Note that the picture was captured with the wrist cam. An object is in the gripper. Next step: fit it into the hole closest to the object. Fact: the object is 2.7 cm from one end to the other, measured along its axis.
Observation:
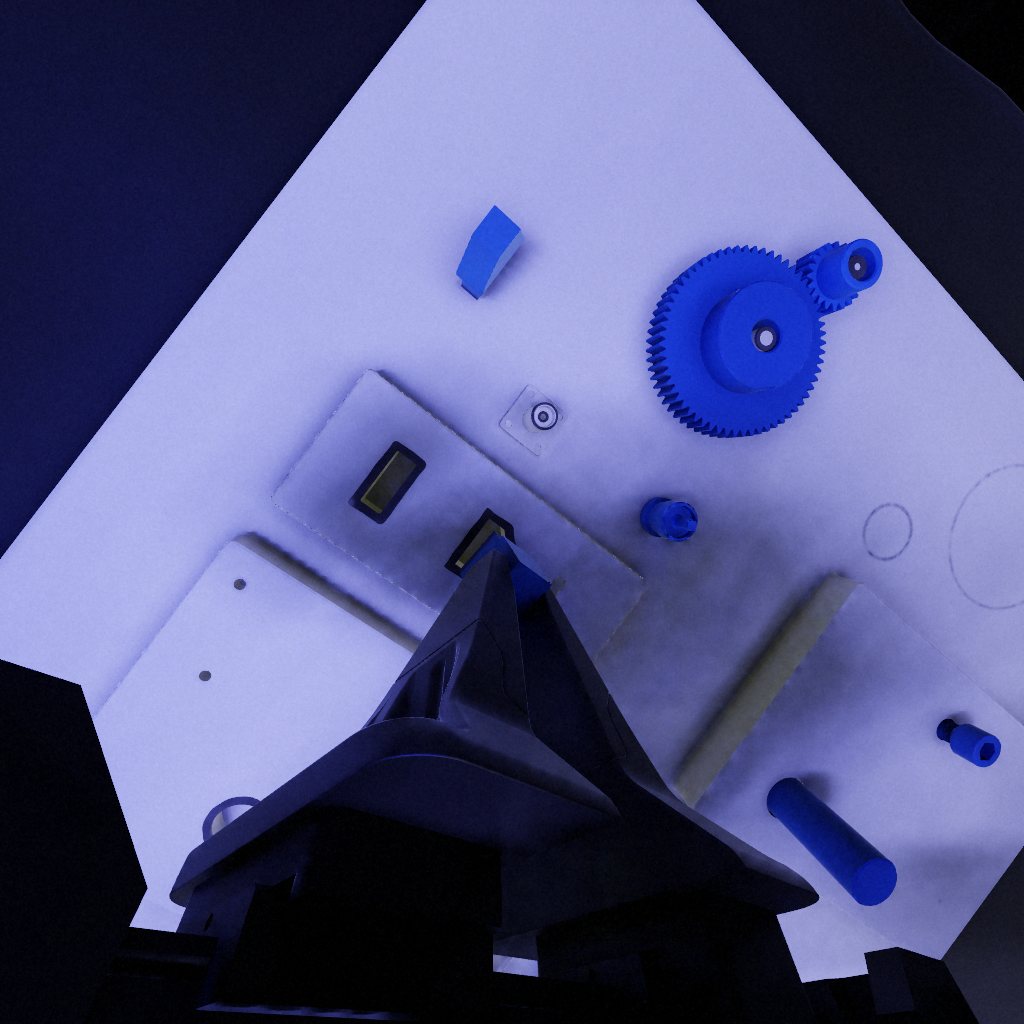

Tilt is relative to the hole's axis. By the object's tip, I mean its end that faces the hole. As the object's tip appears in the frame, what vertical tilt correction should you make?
Tip tilted down
